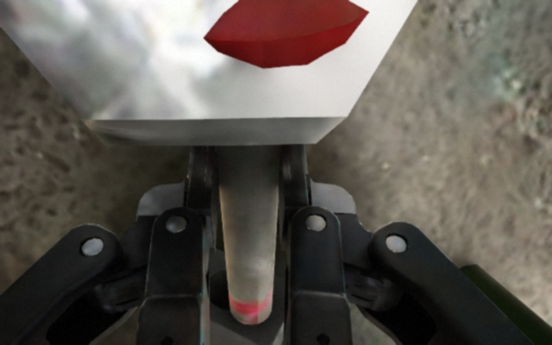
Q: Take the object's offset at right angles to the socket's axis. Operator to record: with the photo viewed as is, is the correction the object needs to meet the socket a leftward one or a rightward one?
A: Leftward
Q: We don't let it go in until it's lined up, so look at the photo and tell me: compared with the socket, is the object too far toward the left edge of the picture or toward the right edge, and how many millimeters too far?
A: Toward the right edge, 11 mm
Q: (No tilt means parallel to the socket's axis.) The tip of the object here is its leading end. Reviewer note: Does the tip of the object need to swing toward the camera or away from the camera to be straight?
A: The tip needs to swing 1.6° toward the camera.
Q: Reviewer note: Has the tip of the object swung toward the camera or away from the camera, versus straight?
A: The tip has swung 1.6° away from the camera.
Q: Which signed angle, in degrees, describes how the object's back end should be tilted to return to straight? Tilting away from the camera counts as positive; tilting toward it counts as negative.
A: +1.6°
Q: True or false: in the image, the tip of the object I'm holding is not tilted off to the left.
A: True
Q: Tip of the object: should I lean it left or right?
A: Left.
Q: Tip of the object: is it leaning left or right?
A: Right.
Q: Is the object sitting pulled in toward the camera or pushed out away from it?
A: Pulled in toward the camera, 8 mm.
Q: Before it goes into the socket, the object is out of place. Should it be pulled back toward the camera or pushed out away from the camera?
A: Pushed out
